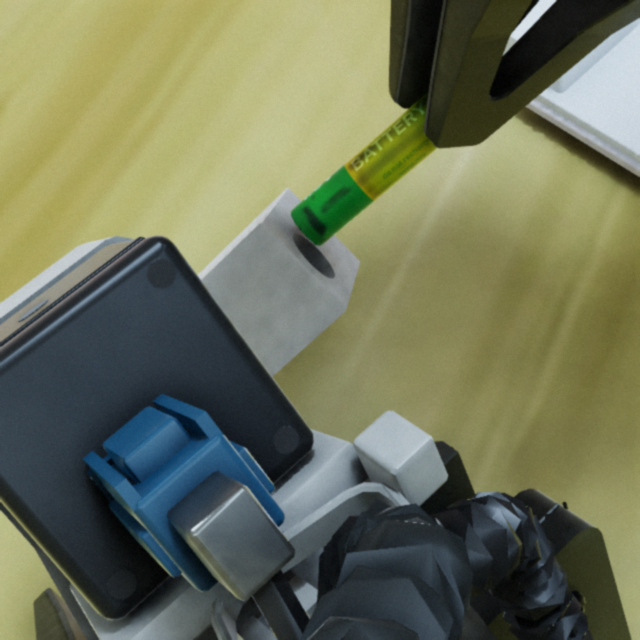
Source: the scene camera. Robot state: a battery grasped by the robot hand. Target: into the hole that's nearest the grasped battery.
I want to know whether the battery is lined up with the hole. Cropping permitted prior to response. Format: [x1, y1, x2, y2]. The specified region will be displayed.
[220, 80, 450, 310]
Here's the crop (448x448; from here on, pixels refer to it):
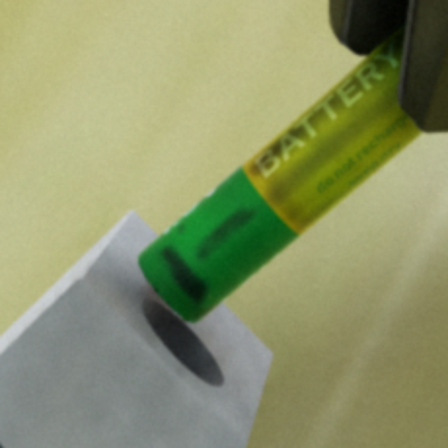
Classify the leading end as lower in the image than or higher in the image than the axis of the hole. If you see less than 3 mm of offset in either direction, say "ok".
higher
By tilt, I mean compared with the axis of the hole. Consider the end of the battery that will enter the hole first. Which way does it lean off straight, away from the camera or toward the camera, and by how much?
Toward the camera, 3°
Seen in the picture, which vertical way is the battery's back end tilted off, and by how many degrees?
Down, 3°
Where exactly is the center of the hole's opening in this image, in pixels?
[183, 342]
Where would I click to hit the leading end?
[164, 291]
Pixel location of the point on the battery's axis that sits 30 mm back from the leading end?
[367, 117]
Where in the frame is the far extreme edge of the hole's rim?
[193, 332]
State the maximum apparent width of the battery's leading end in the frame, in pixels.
91 px
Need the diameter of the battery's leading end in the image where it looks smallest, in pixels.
18 px
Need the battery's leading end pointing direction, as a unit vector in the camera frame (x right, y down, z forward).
[-0.75, 0.62, 0.24]
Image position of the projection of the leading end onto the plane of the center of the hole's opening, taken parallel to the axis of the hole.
[152, 303]
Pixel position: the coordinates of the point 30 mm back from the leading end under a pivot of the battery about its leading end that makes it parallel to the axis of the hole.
[357, 108]
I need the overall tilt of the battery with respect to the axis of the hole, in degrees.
4°
